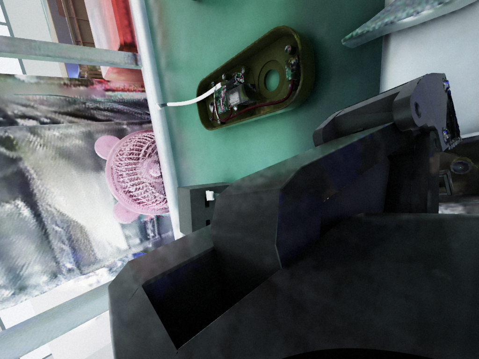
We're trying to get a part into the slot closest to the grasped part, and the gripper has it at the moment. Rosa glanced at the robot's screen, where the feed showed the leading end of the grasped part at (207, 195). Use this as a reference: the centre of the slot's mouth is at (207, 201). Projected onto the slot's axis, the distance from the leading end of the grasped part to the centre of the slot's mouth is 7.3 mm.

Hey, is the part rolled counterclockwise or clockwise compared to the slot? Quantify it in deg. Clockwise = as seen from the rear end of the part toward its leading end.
Can't tell exactly from this view: probably between 14 degrees clockwise and 14 degrees counterclockwise. I'd look again from closer, or from another side.
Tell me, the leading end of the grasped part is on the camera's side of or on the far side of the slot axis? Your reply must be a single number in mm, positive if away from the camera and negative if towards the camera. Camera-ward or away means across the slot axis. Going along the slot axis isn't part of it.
-6.6
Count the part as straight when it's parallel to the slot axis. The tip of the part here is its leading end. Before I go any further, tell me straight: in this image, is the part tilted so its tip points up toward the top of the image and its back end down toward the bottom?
No
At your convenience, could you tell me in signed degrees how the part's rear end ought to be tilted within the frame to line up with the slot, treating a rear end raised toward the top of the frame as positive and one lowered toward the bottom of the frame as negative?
-10°
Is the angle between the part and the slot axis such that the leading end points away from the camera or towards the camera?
Away
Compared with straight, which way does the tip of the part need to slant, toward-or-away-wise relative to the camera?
Toward the camera
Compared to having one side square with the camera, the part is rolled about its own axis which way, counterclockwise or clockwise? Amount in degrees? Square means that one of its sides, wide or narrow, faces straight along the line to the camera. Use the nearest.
Hard to tell from this view: somewhere between 6 degrees clockwise and 23 degrees counterclockwise. A closer look or another angle would help.
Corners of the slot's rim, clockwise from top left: (204, 196), (208, 196), (209, 207), (205, 207)
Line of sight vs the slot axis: 32 degrees
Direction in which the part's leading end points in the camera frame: [-0.62, 0.13, 0.78]
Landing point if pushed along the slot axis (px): (204, 195)
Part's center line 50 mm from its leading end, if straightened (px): (229, 200)
